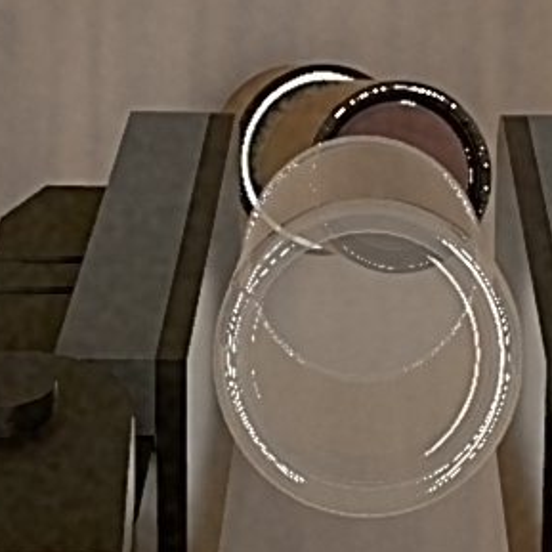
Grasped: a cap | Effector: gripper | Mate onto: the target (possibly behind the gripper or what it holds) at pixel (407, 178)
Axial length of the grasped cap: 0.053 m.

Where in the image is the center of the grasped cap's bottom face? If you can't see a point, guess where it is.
(362, 255)
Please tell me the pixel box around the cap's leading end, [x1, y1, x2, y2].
[244, 135, 480, 377]
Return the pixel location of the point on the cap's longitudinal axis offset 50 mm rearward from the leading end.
(368, 351)
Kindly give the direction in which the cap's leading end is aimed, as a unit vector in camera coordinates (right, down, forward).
[-0.02, 0.14, 0.99]
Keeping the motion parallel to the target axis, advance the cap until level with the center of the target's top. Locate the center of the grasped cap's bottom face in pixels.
(357, 253)
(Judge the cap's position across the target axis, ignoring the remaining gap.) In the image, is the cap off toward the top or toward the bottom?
Bottom
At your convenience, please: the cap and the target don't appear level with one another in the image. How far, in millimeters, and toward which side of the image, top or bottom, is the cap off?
Toward the bottom, 5.7 mm
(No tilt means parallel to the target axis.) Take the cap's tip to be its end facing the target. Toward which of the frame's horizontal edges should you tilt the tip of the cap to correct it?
Toward the bottom edge
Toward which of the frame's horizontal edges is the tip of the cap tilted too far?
Toward the top edge
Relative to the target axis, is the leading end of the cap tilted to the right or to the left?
right
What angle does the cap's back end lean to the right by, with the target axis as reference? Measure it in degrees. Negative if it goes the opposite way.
-9.3
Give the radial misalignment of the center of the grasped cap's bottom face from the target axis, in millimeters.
6.9 mm
